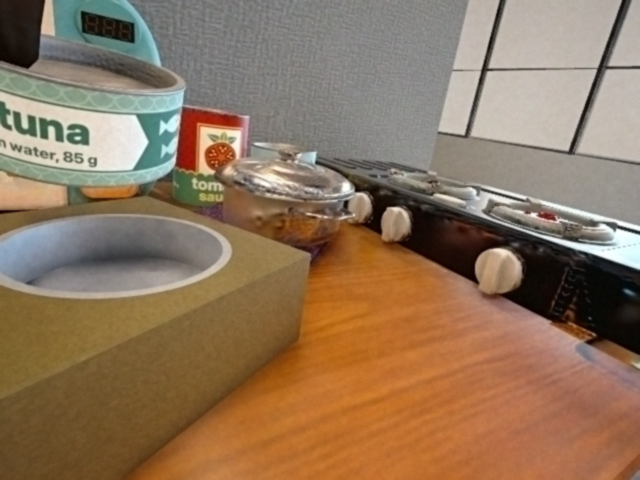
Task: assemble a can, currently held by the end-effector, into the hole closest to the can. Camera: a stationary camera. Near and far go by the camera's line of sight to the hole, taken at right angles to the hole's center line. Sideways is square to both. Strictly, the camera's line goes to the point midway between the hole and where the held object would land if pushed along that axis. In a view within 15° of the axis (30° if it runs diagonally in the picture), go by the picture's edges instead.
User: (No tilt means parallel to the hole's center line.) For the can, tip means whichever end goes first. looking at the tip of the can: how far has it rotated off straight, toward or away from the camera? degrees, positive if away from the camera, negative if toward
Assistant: +13°

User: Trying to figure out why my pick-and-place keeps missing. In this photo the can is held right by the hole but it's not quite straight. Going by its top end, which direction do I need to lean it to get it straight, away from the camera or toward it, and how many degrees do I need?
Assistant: Away from the camera, 13°

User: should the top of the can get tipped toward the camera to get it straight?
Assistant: no

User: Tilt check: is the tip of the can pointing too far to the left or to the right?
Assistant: left

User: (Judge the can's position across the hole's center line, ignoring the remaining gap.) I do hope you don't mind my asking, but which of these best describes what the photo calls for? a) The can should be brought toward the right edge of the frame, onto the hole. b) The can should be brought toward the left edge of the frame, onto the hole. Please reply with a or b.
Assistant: a

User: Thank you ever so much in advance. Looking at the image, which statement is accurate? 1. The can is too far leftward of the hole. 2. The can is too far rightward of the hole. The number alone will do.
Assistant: 1

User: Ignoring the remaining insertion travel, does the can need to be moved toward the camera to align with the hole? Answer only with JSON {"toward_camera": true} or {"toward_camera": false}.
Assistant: {"toward_camera": true}

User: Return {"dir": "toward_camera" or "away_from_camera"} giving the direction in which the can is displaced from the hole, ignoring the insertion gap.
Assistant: {"dir": "away_from_camera"}

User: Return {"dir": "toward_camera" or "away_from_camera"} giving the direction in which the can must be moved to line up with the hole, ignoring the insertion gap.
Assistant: {"dir": "toward_camera"}
